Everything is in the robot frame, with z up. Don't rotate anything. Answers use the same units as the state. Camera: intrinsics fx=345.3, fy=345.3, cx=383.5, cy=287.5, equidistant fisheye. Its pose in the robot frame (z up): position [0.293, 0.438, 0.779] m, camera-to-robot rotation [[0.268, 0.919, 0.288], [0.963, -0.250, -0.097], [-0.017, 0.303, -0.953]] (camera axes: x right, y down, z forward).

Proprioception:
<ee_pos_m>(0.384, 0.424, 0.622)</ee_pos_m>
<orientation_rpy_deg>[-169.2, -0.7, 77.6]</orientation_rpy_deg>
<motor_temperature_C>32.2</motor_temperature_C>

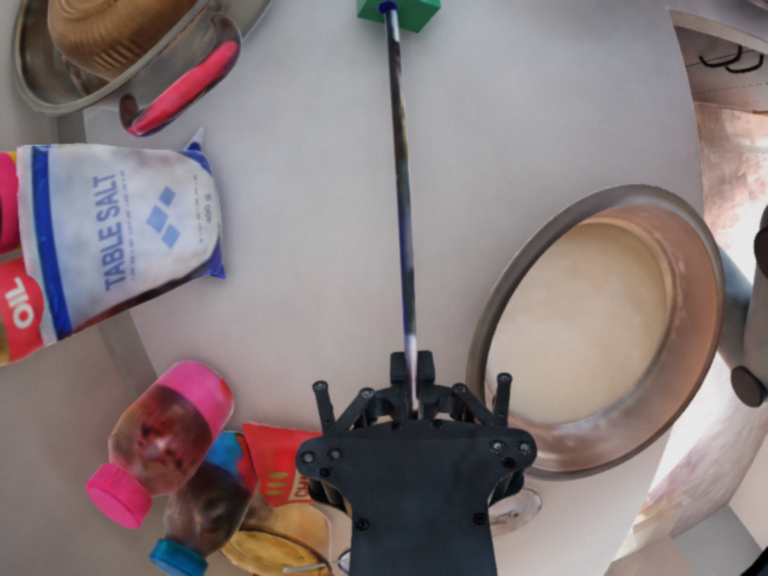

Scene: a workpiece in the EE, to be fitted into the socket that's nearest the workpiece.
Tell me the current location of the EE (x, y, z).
(0.384, 0.424, 0.622)
